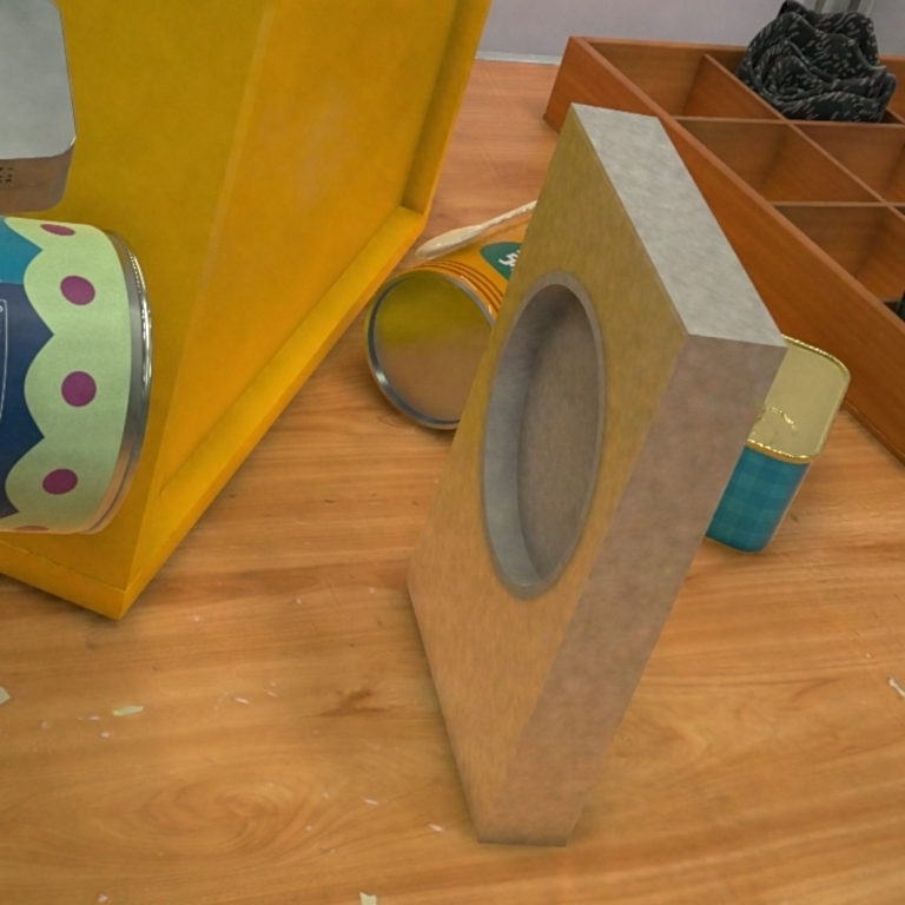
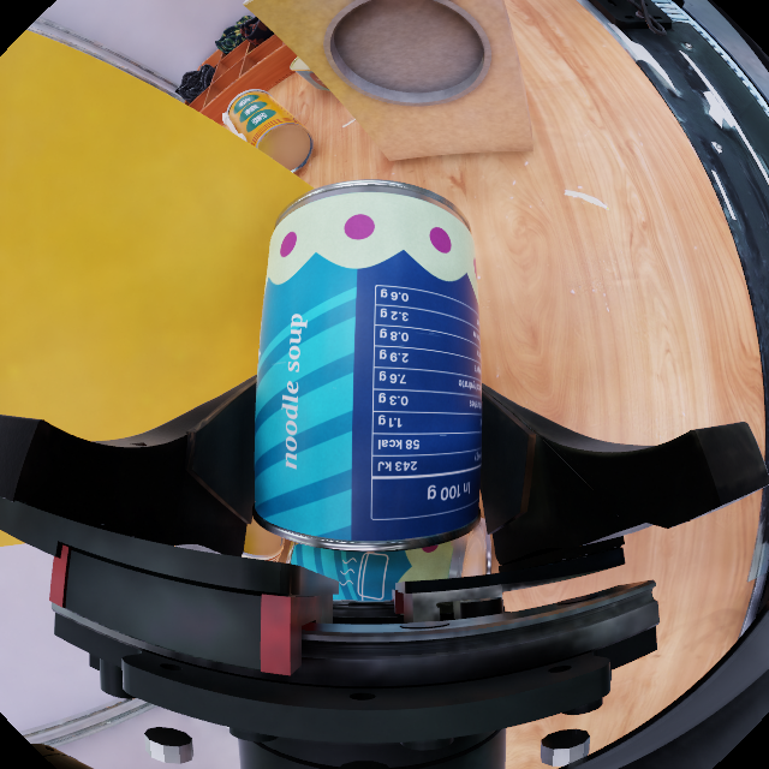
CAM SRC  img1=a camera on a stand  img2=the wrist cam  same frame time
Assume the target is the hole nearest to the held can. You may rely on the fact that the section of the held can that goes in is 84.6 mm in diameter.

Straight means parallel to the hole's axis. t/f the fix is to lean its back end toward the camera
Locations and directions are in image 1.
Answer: false
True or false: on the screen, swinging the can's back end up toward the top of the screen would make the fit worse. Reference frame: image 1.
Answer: False
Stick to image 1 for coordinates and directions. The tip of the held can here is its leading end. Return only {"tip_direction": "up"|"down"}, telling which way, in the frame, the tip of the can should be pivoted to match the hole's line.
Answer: {"tip_direction": "down"}
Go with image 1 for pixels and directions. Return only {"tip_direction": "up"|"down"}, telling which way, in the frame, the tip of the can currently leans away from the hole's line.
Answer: {"tip_direction": "up"}
